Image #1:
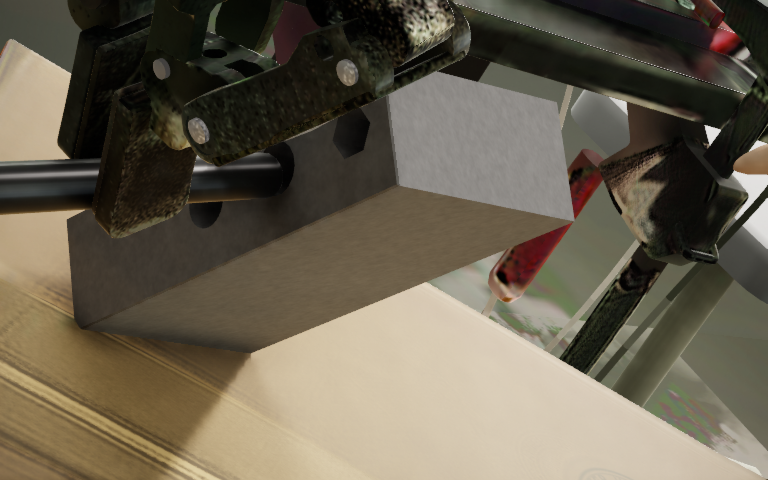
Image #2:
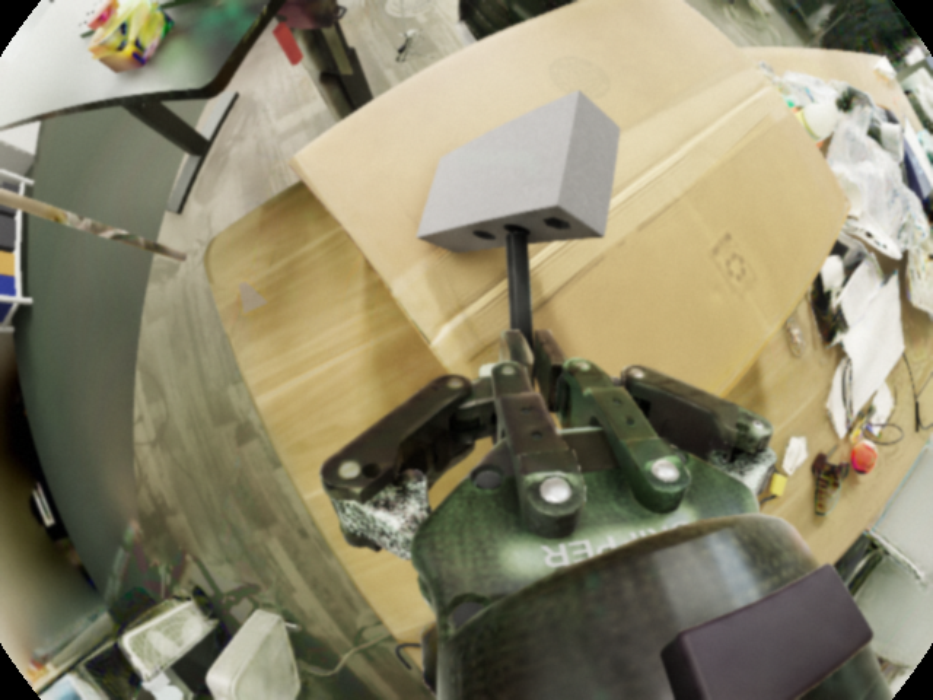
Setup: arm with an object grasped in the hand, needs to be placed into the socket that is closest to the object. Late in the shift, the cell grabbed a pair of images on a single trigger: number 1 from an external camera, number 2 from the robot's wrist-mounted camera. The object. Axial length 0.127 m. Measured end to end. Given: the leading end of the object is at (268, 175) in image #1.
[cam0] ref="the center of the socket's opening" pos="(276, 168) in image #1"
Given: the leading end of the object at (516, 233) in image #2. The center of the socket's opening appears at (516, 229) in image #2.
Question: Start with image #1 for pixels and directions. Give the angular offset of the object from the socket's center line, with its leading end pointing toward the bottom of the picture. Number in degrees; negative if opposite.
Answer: -8.2

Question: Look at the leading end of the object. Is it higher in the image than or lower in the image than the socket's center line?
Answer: Lower

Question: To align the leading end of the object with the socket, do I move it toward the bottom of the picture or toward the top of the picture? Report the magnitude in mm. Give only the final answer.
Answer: Up, 2.0 mm

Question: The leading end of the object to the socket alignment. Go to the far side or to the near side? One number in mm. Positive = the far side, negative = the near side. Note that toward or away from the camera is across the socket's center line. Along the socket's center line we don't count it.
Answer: -0.9

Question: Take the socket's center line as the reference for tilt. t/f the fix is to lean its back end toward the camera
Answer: false

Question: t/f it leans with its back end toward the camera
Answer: true

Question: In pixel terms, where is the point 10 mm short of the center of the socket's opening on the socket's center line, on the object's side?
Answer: (243, 161)

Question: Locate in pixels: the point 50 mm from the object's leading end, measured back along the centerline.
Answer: (131, 182)

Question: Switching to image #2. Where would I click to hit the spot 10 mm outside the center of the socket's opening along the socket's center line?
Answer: (512, 249)

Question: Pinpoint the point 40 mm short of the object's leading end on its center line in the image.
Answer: (521, 316)

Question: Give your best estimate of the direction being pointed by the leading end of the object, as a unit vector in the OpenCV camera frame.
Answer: [-0.04, -1.00, 0.00]

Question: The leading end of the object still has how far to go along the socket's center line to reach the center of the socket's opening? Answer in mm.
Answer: 1.1 mm

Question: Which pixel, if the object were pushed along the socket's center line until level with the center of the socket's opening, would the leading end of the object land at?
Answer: (516, 231)

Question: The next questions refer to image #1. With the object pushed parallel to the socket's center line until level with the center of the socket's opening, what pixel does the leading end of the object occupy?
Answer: (272, 176)
